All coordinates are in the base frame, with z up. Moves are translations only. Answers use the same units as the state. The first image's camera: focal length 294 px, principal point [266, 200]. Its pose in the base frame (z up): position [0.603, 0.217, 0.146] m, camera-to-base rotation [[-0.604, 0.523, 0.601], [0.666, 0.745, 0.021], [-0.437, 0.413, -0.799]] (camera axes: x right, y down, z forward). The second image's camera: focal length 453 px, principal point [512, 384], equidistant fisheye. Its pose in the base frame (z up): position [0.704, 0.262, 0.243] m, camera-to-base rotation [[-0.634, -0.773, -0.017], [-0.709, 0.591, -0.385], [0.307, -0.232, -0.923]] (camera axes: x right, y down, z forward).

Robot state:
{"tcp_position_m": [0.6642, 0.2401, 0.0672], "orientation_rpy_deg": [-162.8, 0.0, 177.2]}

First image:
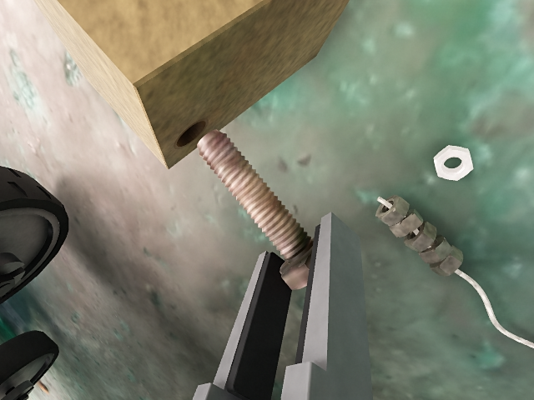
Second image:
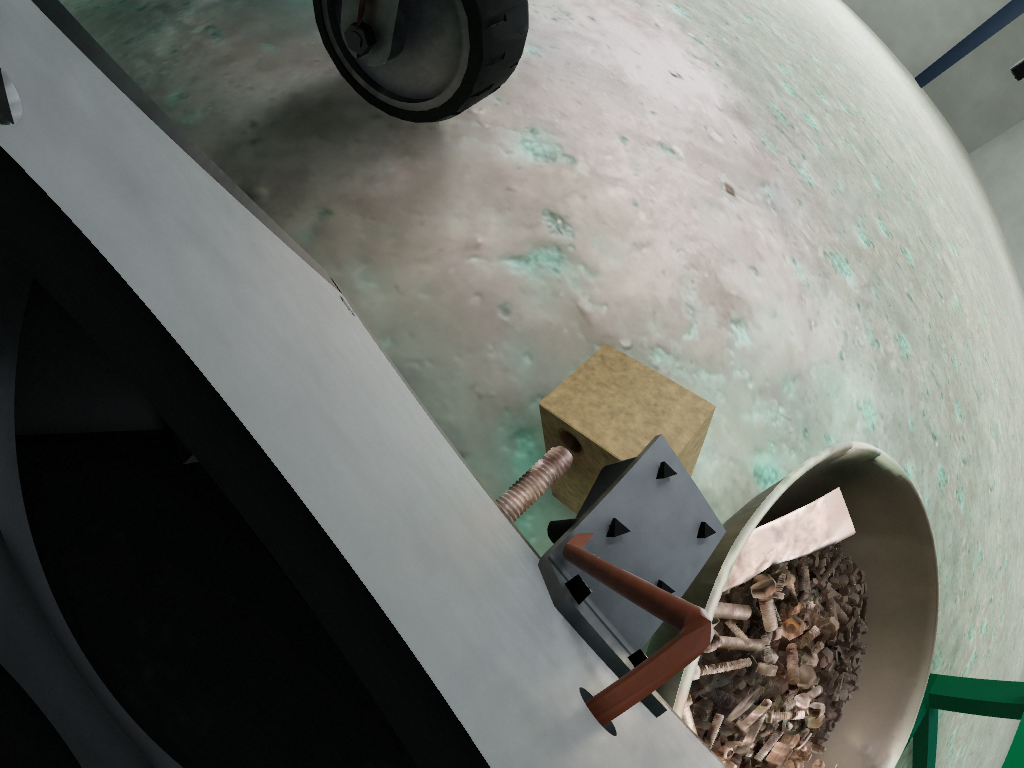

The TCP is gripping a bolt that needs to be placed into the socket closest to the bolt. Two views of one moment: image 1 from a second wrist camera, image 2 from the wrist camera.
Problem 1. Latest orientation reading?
[-162.8, 0.0, 177.2]
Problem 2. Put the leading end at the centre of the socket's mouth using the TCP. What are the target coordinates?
[0.6667, 0.2354, 0.0691]
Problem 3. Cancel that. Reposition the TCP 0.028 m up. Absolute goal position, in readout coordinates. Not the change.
[0.6642, 0.2401, 0.0952]
